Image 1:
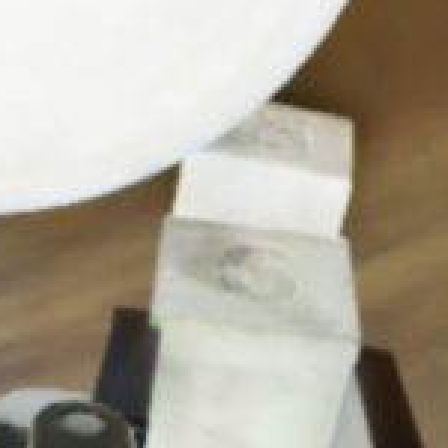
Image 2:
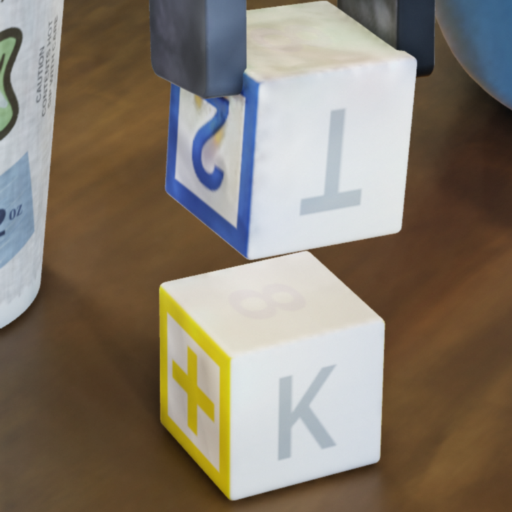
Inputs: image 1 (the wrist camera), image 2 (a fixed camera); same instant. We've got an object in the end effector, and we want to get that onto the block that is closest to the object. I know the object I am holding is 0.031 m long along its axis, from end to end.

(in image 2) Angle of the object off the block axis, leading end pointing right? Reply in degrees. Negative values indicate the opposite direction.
-3.2
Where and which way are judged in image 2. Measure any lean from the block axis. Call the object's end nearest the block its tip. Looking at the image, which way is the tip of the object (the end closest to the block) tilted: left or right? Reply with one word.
left
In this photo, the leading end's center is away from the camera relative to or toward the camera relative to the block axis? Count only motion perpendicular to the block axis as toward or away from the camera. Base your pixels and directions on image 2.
toward
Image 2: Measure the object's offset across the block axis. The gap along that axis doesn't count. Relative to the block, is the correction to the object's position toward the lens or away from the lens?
Away from the lens
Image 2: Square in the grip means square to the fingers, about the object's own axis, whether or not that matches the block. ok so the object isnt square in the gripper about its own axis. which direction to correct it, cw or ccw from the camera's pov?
cw
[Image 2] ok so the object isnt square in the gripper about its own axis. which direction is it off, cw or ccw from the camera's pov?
ccw
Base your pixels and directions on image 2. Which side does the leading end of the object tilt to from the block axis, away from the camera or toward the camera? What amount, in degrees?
toward, 2.6°
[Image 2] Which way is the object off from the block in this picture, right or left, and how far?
Right, 2 mm
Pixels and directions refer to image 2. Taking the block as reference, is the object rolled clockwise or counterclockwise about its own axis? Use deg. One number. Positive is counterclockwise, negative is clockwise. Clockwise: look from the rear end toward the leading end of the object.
3.3
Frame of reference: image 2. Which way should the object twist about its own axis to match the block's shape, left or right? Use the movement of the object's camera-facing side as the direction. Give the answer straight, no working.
left
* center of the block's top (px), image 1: [252, 238]
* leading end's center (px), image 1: [244, 303]
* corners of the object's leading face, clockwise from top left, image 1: [163, 211], [349, 235], [319, 387], [144, 366]
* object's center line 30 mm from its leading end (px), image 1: [240, 410]
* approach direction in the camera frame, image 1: [0.09, -0.43, 0.90]
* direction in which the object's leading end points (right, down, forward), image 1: [0.02, -0.43, 0.90]
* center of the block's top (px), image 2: [271, 300]
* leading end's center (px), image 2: [282, 213]
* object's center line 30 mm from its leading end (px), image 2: [294, 45]
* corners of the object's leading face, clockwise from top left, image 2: [161, 193], [313, 167], [404, 234], [247, 263]
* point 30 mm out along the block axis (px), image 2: [272, 141]
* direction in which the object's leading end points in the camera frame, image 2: [-0.09, 0.91, 0.41]
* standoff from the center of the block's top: 18 mm
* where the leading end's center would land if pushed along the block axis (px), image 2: [280, 306]
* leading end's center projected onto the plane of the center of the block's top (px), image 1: [253, 251]
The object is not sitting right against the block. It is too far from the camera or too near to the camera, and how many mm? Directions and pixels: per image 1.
Too far from the camera, by 3 mm.
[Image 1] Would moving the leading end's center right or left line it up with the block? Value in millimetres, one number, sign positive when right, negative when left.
0
